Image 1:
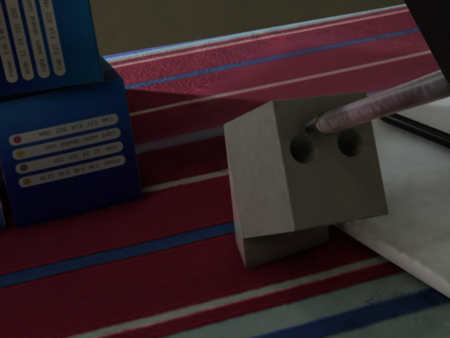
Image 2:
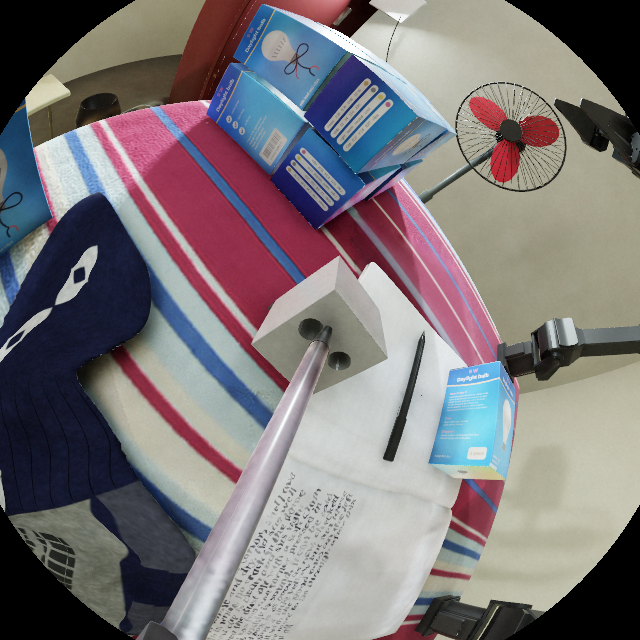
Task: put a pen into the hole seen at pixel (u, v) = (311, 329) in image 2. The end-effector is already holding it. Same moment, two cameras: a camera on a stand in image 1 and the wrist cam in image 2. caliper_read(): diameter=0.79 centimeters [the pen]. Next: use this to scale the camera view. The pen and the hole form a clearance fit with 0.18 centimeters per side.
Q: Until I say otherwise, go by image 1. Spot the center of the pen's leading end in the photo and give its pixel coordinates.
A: [308, 129]

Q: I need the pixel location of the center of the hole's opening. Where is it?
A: [303, 148]

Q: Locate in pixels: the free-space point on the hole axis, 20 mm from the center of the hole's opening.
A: [329, 139]

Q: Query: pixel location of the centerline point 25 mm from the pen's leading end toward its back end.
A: [334, 120]

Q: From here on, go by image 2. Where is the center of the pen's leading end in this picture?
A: [328, 328]

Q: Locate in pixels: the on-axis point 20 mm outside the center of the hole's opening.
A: [303, 358]

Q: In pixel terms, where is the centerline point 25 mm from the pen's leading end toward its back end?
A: [313, 361]

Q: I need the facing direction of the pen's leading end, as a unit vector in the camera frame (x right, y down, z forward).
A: [0.23, -0.42, 0.88]

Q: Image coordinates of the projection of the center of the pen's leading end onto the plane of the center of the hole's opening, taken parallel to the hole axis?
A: [328, 327]

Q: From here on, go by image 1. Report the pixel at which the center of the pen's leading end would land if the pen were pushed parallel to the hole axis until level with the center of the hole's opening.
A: [307, 129]

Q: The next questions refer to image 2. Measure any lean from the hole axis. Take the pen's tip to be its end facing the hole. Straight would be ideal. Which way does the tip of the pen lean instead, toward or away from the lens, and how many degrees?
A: Away from the lens, 3°

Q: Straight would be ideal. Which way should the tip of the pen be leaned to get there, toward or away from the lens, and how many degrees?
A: Toward the lens, 3°

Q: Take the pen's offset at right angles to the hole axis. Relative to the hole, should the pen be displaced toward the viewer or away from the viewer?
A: Away from the viewer

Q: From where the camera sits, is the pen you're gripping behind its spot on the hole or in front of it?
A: In front

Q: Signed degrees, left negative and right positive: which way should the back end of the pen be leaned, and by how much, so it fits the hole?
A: +8°

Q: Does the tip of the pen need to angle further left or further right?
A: Further left

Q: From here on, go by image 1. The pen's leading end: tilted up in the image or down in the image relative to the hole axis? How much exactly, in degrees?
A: 1° up

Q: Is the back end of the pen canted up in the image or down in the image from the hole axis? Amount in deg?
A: 1° down

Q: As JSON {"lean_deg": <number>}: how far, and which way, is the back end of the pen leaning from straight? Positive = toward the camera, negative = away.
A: {"lean_deg": 9}

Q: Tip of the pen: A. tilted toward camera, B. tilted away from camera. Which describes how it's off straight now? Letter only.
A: B
